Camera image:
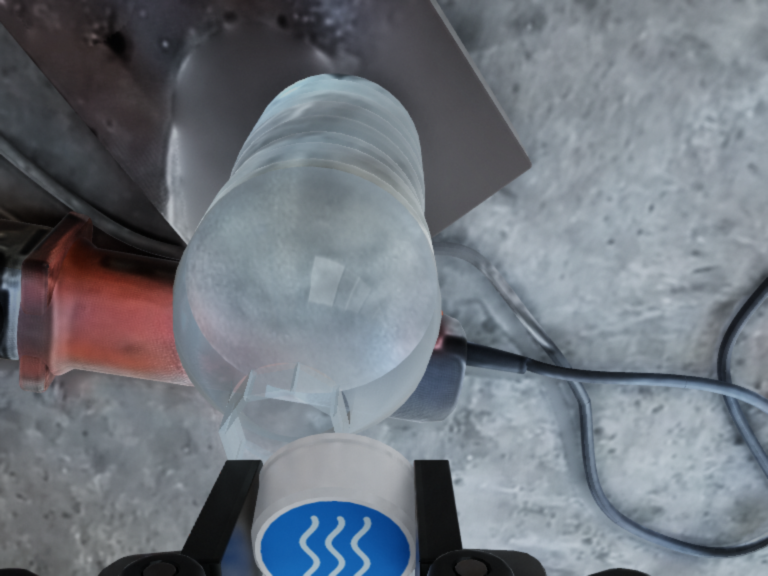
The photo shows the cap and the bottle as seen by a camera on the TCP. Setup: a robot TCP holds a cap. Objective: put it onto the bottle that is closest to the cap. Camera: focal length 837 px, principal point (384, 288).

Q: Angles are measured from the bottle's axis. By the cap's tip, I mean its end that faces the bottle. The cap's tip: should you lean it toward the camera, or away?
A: away
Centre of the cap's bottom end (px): (339, 494)
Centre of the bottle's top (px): (283, 442)
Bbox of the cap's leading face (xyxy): [256, 432, 421, 549]
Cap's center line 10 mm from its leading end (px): (335, 535)
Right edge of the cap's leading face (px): (420, 503)
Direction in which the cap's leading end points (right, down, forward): [0.01, -0.54, 0.84]
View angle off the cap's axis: 47 degrees
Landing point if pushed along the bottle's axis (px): (342, 457)
